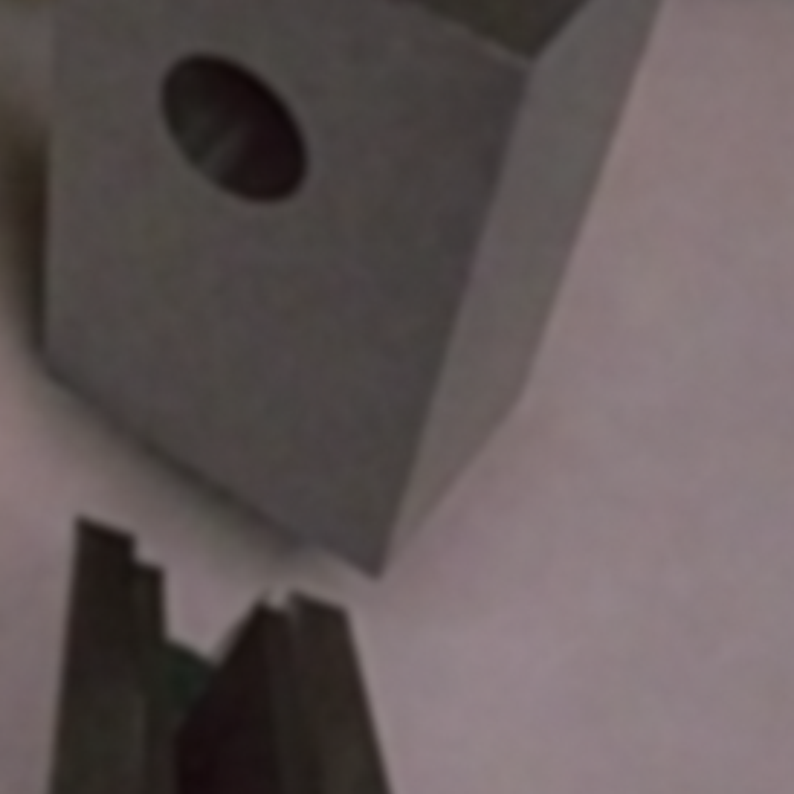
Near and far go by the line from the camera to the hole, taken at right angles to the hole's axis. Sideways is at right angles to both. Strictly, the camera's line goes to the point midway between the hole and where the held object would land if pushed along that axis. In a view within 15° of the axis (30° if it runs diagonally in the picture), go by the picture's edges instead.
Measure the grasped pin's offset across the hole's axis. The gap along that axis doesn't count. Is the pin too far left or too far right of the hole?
right
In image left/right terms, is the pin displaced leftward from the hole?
No
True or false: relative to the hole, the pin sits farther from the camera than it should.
True
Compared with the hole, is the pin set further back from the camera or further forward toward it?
Further back
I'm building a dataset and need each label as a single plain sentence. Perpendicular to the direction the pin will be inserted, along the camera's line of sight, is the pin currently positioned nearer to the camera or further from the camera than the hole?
It is positioned further from the camera.
